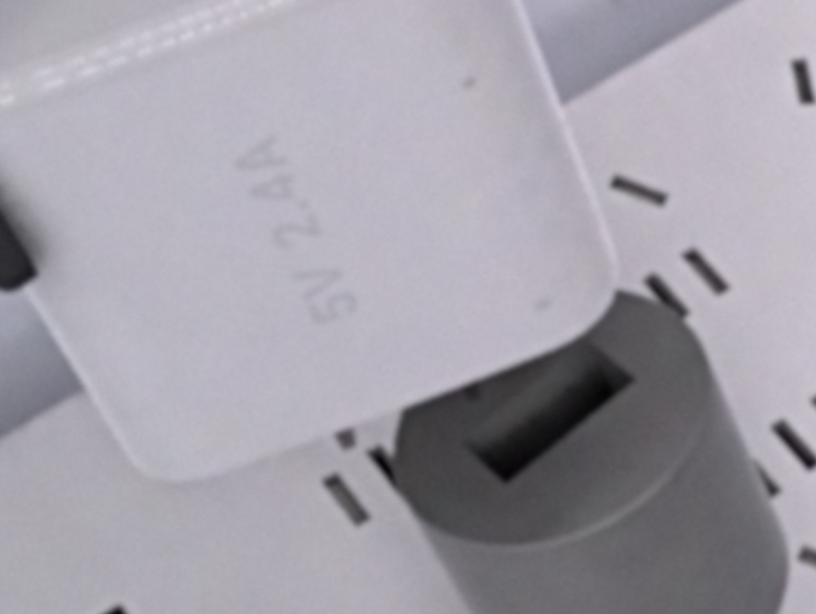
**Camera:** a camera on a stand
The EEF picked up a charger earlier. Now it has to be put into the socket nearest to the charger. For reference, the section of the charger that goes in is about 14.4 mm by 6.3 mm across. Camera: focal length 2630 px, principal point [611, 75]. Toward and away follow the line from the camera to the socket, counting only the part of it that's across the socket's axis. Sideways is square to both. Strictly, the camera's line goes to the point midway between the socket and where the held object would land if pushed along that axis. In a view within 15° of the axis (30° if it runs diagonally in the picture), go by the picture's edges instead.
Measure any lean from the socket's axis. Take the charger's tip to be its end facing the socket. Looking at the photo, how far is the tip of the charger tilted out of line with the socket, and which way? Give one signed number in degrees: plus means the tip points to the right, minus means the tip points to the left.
-2°
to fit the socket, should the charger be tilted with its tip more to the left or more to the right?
right
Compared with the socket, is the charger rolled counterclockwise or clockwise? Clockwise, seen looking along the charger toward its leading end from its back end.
clockwise
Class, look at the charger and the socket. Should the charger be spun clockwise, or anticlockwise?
anticlockwise
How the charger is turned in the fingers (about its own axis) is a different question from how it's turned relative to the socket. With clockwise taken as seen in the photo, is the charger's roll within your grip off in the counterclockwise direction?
No
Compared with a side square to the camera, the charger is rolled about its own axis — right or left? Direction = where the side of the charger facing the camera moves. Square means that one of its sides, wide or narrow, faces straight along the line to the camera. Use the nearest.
left
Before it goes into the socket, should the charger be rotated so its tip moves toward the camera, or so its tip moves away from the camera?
It should be rotated so its tip moves toward the camera.
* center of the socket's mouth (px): [547, 410]
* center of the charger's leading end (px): [411, 414]
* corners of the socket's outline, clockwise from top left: [458, 441], [588, 339], [637, 379], [505, 485]
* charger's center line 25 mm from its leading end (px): [330, 248]
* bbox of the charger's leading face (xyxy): [338, 369, 486, 460]
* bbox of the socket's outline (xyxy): [458, 339, 637, 485]
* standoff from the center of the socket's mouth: 4.6 mm
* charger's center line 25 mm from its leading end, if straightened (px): [315, 241]
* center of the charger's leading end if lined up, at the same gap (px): [532, 380]
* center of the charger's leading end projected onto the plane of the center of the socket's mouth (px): [428, 444]
